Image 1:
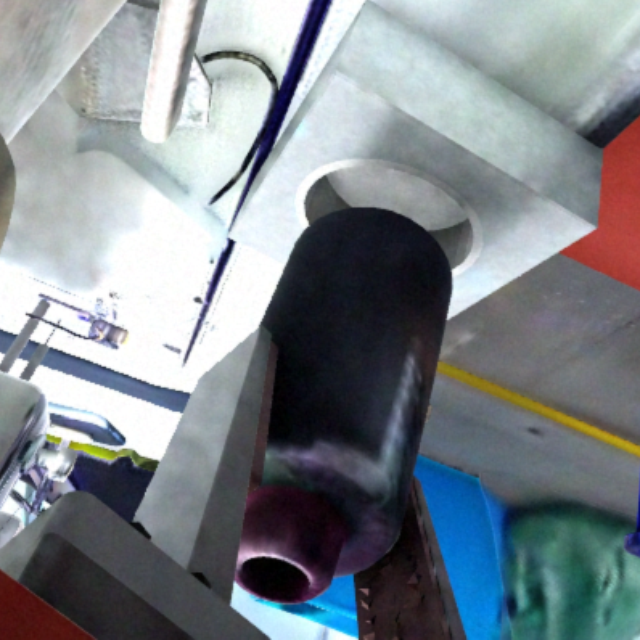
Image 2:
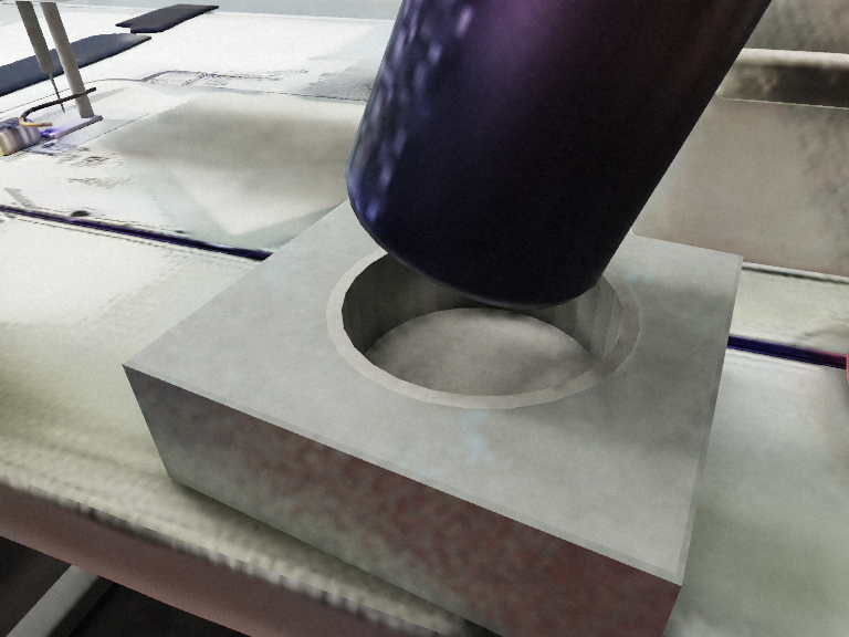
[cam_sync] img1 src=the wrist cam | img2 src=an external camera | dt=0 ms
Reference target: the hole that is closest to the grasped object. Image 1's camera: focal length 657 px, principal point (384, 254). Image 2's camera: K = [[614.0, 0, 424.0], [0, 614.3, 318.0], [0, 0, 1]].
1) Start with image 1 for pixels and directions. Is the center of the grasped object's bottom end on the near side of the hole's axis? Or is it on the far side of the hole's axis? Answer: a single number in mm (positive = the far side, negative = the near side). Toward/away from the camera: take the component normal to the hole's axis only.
2
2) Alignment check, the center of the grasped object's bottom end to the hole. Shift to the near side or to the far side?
near side
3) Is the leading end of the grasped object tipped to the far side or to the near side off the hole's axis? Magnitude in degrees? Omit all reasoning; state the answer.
22° to the far side
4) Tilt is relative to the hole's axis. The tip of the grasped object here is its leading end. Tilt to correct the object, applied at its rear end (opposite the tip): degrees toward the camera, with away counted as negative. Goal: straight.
-22°
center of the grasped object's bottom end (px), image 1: (372, 273)
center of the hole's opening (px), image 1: (387, 227)
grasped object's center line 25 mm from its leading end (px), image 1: (357, 319)
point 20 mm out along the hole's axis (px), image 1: (372, 274)
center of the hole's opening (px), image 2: (479, 300)
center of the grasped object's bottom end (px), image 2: (469, 224)
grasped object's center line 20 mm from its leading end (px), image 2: (513, 133)
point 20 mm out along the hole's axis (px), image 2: (482, 216)
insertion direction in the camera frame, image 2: [0.03, 0.81, 0.59]
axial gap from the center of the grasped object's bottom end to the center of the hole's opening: 18 mm
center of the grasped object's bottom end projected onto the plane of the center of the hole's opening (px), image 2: (468, 298)
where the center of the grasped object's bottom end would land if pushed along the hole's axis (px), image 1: (385, 231)
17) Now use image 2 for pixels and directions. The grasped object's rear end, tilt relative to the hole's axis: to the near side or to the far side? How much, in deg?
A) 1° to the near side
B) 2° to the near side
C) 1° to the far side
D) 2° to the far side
B
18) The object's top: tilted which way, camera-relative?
Toward the camera.
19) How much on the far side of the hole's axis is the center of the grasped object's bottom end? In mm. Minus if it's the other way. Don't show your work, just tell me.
1
